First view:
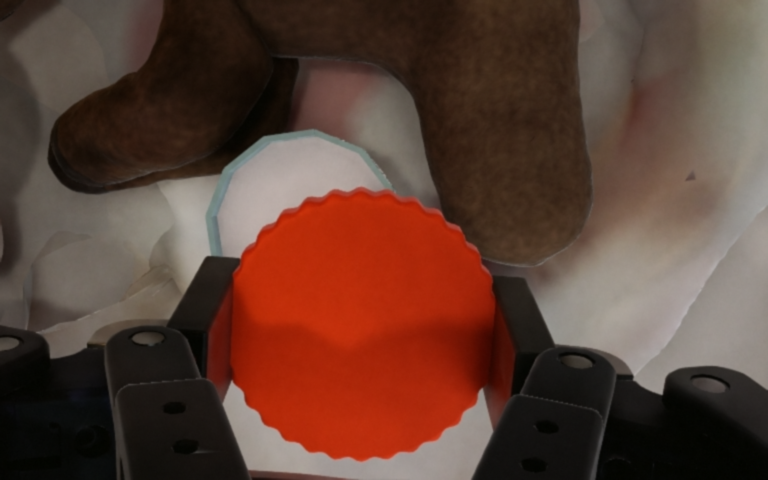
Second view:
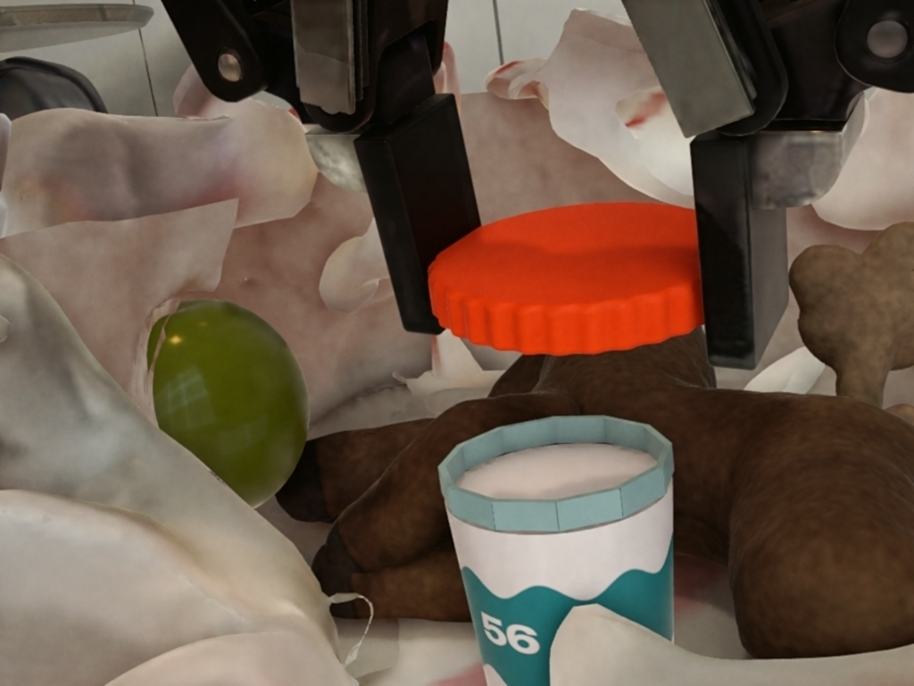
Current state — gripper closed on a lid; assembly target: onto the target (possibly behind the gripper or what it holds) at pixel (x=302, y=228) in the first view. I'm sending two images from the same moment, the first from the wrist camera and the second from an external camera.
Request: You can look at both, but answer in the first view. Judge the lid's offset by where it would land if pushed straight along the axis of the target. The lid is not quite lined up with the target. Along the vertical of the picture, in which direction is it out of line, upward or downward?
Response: Downward

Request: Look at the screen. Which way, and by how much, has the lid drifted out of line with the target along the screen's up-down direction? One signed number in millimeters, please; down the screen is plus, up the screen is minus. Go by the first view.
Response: +16.0 mm

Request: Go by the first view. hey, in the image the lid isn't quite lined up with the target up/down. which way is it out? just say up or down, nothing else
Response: down

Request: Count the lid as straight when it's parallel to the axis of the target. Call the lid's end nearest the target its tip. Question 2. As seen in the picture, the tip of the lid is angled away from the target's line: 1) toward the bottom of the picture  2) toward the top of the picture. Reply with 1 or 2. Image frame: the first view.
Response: 2

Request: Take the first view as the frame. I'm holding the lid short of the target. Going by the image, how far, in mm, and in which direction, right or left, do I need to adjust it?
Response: 16.8 mm, left

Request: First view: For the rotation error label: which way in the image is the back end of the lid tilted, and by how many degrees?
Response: Right, 4°

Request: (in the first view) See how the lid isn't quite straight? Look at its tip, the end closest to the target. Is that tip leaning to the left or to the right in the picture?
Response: Left
